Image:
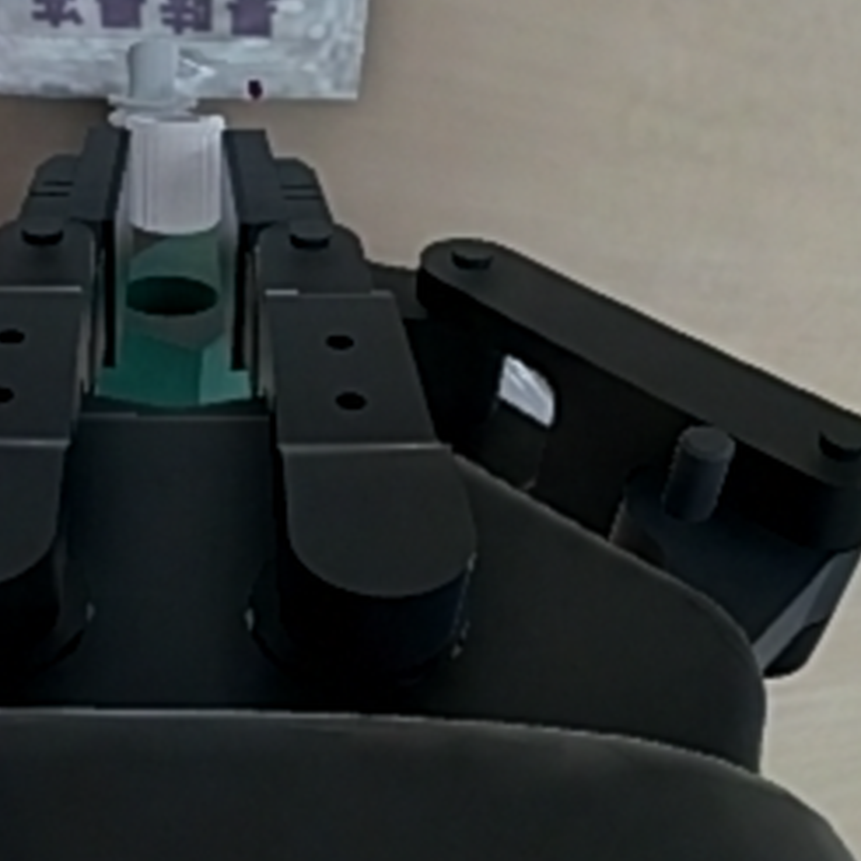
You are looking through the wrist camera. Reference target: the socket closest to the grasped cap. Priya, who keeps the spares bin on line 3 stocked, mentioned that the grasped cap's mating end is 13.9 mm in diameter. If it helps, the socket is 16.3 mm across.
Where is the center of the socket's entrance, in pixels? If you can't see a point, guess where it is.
[168, 295]
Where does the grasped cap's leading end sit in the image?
[173, 226]
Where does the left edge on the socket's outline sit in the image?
[118, 293]
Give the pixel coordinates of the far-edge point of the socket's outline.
[169, 275]
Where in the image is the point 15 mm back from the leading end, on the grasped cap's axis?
[175, 131]
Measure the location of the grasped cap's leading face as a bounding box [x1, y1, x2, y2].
[128, 218, 219, 235]
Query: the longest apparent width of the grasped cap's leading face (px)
90 px
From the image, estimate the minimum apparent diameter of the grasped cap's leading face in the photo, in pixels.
17 px
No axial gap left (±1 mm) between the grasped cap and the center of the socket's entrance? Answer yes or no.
no
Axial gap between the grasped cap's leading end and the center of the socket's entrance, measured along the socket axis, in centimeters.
1.35 cm
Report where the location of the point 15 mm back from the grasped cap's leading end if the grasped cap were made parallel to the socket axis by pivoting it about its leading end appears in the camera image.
[177, 134]
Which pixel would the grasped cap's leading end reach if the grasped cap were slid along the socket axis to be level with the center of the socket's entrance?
[170, 304]
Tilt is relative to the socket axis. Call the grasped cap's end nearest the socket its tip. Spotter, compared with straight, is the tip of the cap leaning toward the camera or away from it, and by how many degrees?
Toward the camera, 9.6°
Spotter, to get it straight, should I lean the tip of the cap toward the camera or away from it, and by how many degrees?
Away from the camera, 9.6°
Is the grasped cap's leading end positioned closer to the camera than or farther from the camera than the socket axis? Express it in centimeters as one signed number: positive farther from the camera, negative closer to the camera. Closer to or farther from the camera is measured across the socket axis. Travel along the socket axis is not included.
-0.35
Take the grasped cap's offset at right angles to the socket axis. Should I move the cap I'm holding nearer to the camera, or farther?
I should move it farther.
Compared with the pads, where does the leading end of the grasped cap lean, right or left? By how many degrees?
right, 0.1 degrees
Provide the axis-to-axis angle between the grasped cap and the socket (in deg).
9.7 degrees
